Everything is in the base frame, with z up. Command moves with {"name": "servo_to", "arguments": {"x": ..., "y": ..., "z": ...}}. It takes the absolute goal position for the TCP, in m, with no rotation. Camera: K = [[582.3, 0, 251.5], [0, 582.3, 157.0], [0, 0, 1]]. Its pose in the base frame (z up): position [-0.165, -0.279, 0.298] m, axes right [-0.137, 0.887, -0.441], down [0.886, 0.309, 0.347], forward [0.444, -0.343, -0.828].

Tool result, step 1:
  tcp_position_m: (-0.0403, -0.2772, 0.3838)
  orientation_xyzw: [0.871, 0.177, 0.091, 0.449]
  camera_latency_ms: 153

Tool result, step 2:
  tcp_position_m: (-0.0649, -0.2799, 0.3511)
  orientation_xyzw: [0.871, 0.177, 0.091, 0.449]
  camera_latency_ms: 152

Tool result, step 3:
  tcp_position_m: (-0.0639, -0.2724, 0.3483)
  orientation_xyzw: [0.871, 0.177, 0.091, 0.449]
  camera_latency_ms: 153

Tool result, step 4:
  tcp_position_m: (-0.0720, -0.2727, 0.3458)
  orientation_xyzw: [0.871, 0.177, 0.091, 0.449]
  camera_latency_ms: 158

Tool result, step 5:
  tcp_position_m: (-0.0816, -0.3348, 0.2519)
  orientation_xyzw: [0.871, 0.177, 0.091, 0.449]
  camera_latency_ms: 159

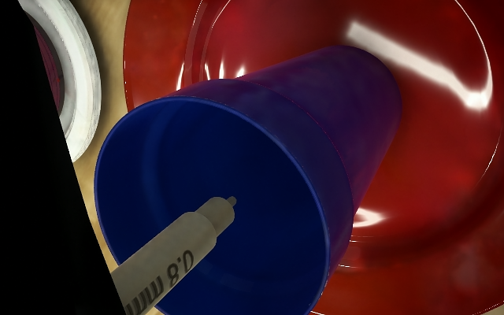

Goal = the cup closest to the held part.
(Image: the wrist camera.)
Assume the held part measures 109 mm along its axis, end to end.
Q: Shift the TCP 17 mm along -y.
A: {"name": "servo_to", "arguments": {"x": -0.0816, "y": -0.3518, "z": 0.2519}}
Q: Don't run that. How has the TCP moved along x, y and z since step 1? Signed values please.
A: (-0.0413, -0.0576, -0.1319)
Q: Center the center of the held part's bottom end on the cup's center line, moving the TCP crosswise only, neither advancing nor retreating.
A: {"name": "servo_to", "arguments": {"x": -0.0586, "y": -0.3505, "z": 0.2519}}
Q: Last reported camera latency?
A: 159 ms
